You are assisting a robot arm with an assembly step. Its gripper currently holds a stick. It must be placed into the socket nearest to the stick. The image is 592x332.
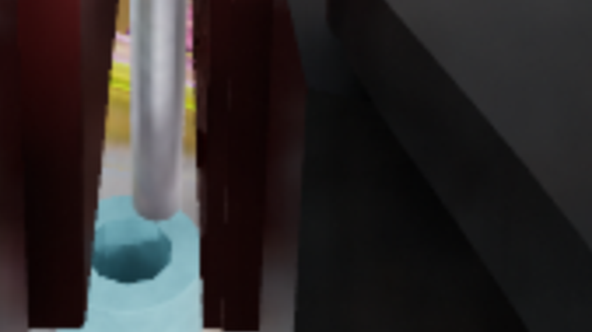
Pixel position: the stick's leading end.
(156, 201)
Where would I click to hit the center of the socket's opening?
(128, 249)
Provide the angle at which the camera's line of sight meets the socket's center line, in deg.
43°
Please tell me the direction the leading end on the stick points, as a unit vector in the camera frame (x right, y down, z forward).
[-0.01, 0.76, 0.64]
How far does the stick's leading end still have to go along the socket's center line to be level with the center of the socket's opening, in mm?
1.4 mm
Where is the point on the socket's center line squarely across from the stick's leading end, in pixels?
(128, 242)
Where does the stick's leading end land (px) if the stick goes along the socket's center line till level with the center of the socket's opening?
(156, 208)
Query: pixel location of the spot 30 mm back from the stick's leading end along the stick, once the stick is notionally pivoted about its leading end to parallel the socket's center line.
(156, 29)
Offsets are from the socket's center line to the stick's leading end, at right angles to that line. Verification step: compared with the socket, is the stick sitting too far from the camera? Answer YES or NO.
YES
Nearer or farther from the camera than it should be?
farther
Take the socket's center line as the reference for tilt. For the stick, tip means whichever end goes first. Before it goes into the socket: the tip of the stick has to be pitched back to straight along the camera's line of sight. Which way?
Toward the lens
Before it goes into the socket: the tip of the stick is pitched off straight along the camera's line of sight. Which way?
Away from the lens
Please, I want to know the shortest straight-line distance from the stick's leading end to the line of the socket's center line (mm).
8.3 mm
